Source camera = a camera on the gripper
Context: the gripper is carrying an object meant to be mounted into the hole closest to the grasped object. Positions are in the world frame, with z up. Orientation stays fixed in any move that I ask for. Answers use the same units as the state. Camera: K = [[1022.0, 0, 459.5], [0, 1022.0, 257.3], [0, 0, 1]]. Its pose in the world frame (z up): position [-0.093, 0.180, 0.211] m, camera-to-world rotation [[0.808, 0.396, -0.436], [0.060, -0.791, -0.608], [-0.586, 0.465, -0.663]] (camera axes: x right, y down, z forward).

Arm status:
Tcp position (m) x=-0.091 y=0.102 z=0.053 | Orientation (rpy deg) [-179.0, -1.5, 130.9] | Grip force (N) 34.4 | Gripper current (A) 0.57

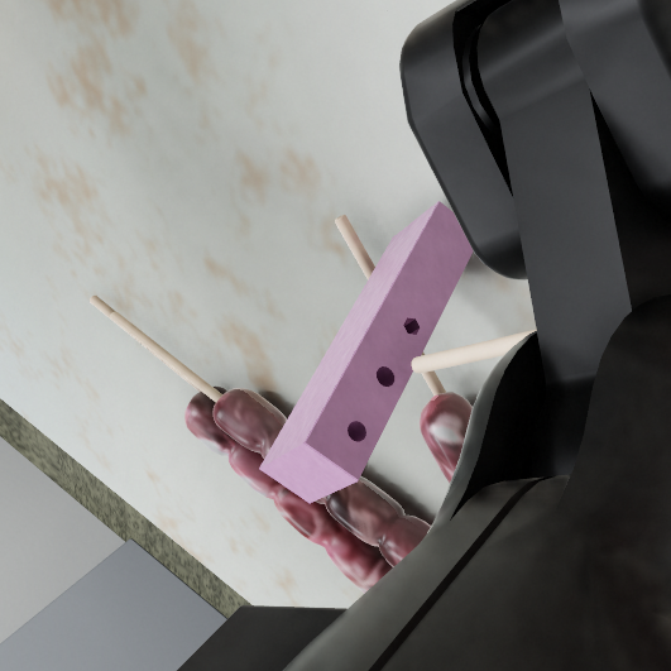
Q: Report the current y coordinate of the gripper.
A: 0.102 m
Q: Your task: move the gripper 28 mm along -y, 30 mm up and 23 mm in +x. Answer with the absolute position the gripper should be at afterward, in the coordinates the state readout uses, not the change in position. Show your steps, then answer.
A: Now at x=-0.091 y=0.102 z=0.053
Move by x=0.023 y=-0.028 z=0.030
x: -0.091 + 0.023 = -0.068
y: 0.102 - 0.028 = 0.074
z: 0.053 + 0.030 = 0.083
Answer: x=-0.068 y=0.074 z=0.083
